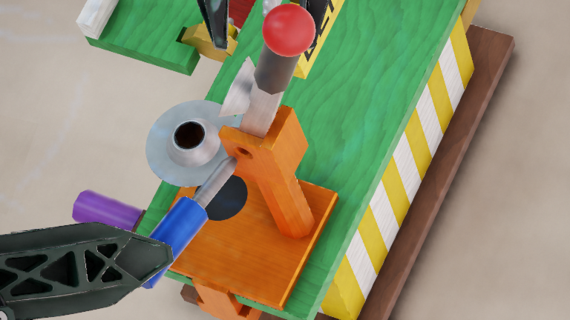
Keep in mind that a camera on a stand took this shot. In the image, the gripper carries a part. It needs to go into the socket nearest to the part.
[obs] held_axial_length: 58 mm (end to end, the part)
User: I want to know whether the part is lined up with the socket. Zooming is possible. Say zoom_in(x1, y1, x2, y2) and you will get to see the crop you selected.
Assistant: zoom_in(160, 130, 280, 250)
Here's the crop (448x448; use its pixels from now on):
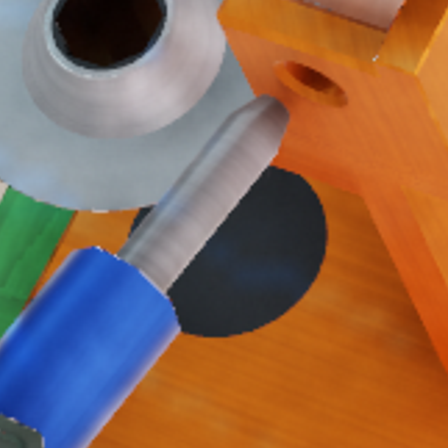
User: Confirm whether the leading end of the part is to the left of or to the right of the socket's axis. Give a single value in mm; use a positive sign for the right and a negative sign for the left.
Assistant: -2.0
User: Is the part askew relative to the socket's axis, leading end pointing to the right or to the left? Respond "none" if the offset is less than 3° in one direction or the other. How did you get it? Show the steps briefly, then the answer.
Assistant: Leading end at (276,105)
30 mm back along its center line: (93,331)
If it were straight, that would be at (143,368)
The difference has a component of 61.0 px to the left
At about 10.45 px/mm, that's 61.0 / 10.45 = 5.8 mm
Its back end leans asin(5.8 / 30) = 11° that way, so its leading end points to the right
So: right
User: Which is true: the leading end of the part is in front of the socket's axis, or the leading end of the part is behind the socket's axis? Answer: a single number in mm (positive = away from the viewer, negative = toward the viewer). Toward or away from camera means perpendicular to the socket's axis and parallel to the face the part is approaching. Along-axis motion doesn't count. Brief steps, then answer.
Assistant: Leading end at (276,105), socket at (310,82)
Gap along the axis ≈ 0.9 mm
Pushed straight in, it lands at (280,97)
Its miss has a component of 26.2 px away from the viewer
Scale that way ≈ 3.39 px/mm
Offset = 26.2 / 3.39 = 7.7 mm
So: +7.7
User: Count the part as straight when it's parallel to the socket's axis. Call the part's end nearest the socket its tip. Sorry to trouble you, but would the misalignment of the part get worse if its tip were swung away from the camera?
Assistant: Yes
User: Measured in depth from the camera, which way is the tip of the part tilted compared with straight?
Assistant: Away from the camera
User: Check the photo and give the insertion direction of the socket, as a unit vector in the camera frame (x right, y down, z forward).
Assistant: [0.42, -0.84, 0.34]
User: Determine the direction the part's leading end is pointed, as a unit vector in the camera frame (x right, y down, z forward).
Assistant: [0.57, -0.73, 0.38]
